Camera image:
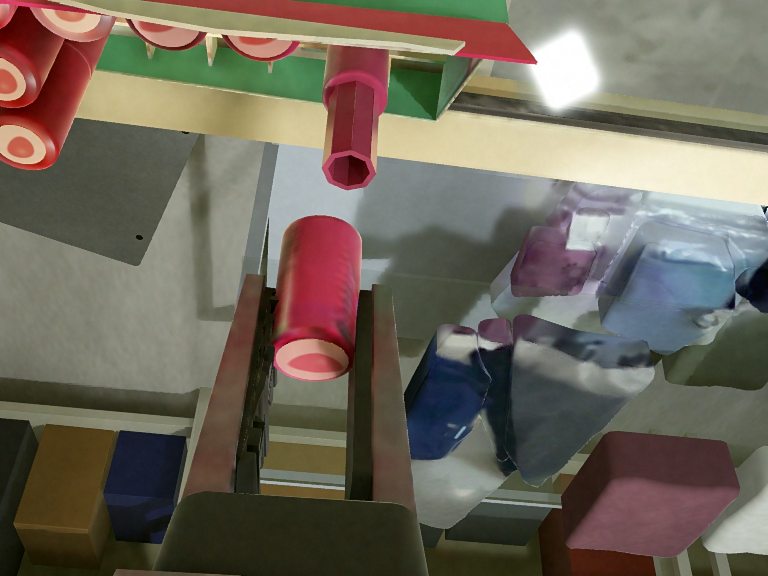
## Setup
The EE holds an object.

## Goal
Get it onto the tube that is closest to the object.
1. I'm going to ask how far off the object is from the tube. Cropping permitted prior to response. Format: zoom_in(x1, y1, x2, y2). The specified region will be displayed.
zoom_in(160, 100, 490, 430)
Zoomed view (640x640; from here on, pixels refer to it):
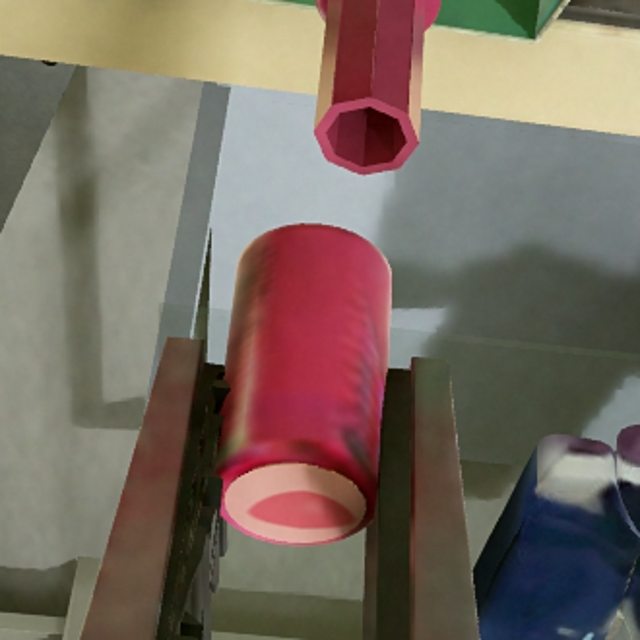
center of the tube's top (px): [366, 137]
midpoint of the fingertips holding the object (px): [301, 425]
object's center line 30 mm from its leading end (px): [295, 503]
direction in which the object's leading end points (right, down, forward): [0.02, -0.78, 0.62]
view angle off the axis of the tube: 43 deg
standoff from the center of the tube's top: 27 mm
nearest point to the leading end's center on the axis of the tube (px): [353, 302]
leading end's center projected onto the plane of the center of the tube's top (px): [331, 108]
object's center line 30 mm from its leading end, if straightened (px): [291, 500]
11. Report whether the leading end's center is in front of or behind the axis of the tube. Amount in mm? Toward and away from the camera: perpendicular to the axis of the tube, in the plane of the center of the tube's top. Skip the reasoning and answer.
in front, 4 mm
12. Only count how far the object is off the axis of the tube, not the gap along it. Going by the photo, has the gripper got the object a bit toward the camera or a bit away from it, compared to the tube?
A bit toward the camera, 4 mm.
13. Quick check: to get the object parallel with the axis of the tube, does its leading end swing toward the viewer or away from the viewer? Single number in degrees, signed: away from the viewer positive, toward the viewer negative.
1
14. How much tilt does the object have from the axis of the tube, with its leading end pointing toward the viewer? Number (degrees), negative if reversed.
1
